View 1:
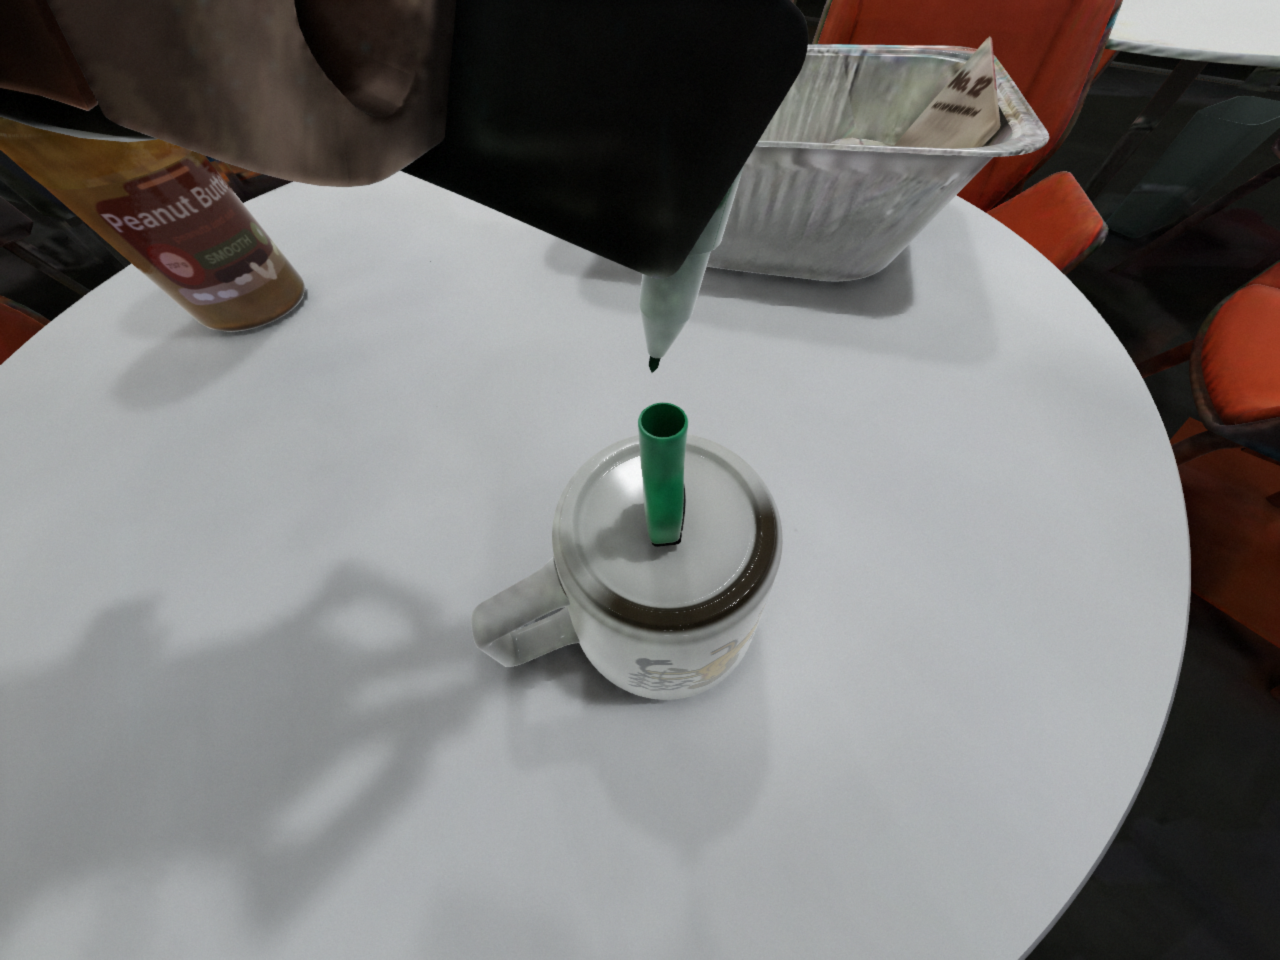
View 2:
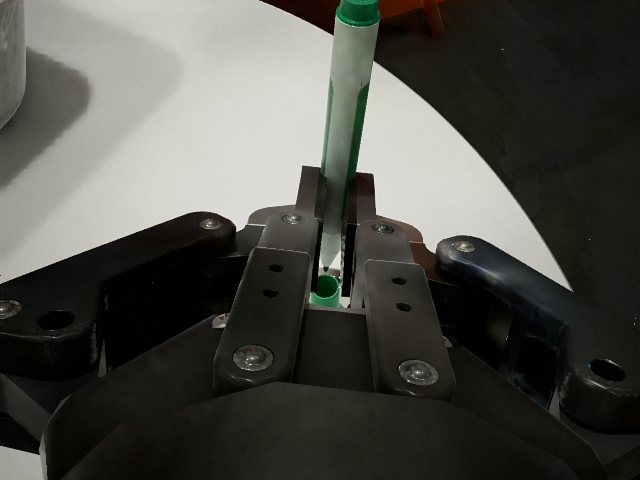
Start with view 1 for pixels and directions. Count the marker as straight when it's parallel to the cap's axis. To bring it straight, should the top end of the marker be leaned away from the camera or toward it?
Lean it 3 degrees away from the camera.
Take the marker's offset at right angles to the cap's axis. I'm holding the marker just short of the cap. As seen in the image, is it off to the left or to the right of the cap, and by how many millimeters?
To the left, 2.2 mm
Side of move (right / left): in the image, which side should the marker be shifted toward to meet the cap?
Right
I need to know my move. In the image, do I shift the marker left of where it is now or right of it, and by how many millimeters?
Right of it, 2.2 mm
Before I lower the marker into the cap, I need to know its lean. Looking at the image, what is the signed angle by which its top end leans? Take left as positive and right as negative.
-10°
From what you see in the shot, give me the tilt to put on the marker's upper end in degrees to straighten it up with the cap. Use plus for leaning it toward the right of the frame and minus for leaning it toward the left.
-10°
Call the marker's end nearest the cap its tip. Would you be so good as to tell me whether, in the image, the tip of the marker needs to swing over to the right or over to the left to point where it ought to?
It needs to swing 10° over to the right.
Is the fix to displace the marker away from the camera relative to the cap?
Yes
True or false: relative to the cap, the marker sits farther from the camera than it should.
False
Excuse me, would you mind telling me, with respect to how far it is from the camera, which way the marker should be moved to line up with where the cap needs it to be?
Farther from the camera
